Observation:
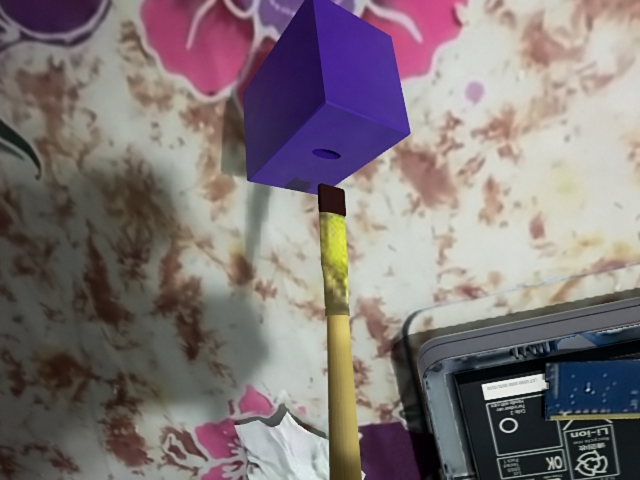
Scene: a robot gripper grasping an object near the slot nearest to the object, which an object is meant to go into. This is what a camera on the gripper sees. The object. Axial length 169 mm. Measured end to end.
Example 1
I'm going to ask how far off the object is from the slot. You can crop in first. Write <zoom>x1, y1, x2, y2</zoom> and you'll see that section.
<zoom>250, 140, 450, 340</zoom>
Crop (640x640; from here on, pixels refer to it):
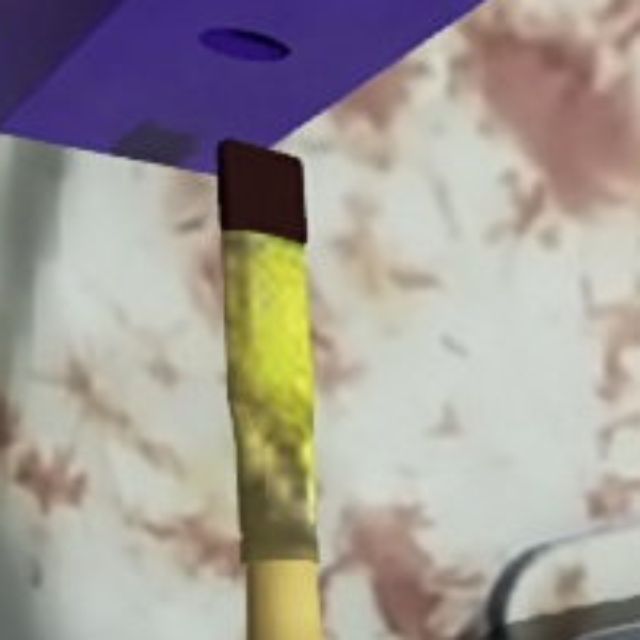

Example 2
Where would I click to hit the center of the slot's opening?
(244, 45)

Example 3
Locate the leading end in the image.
(259, 149)

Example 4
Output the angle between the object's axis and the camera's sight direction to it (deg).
63.8

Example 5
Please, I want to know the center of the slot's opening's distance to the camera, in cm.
12.4 cm

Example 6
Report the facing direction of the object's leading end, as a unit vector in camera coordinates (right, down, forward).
[-0.04, -0.95, 0.31]

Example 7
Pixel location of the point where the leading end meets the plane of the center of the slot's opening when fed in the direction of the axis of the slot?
(245, 37)

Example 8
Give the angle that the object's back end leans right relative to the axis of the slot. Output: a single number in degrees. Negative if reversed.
-3.7

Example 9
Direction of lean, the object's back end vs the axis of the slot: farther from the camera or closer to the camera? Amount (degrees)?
1.1° closer
